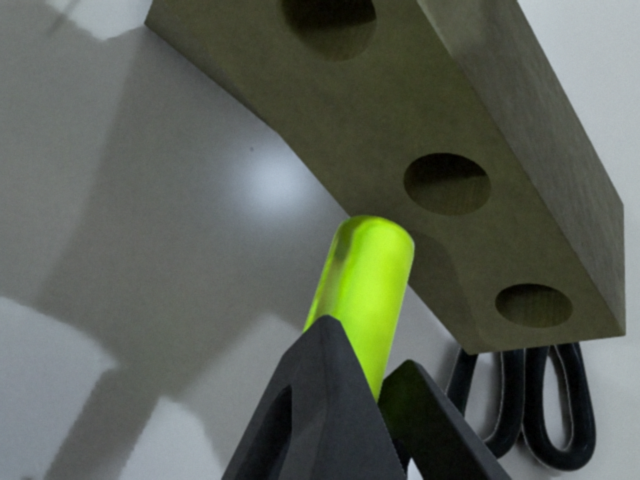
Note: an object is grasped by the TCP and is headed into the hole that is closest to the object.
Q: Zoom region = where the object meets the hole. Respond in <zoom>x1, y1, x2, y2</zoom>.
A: <zoom>190, 60, 540, 410</zoom>
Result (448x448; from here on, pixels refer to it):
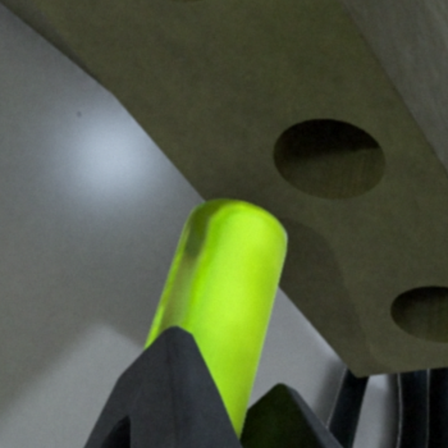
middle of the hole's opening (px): (328, 160)
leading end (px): (238, 225)
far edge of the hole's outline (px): (317, 197)
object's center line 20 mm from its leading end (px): (208, 330)
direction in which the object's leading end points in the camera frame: [0.28, -0.82, 0.50]
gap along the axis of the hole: 11 mm
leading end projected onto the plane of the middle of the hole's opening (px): (252, 177)
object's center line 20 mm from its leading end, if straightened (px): (210, 322)
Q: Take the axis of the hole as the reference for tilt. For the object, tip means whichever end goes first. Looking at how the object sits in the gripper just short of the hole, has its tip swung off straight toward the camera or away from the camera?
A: Its tip has swung 7° toward the camera.
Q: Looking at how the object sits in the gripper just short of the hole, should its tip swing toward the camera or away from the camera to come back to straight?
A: Its tip should swing 7° away from the camera.
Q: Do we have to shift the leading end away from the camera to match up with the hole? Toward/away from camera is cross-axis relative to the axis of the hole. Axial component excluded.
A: no
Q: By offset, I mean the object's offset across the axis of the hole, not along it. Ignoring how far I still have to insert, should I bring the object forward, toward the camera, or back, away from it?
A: I should bring it forward.
